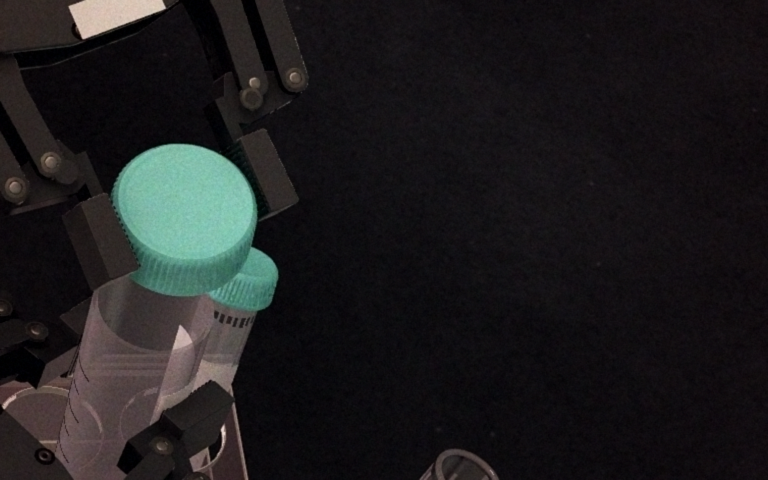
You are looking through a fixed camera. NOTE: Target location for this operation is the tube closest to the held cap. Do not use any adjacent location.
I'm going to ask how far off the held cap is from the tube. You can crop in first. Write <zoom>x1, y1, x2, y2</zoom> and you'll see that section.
<zoom>30, 70, 330, 370</zoom>
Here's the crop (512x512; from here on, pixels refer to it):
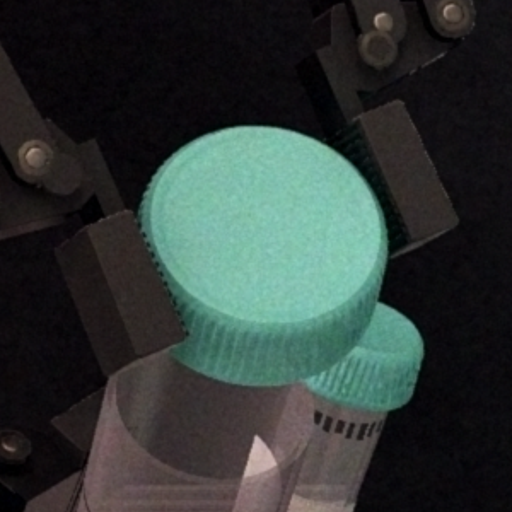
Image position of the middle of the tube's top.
(211, 401)
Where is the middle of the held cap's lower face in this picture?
(252, 278)
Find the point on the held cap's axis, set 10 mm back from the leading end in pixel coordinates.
(262, 239)
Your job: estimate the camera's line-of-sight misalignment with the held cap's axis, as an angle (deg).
32
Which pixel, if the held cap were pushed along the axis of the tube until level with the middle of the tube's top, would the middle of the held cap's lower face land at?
(244, 306)
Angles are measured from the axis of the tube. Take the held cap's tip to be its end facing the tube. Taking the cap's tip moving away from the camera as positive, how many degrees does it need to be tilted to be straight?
-9°
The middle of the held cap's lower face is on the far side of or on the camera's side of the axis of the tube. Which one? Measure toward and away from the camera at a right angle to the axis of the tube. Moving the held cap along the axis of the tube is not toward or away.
Far side
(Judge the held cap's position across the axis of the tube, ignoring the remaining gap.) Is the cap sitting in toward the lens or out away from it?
out
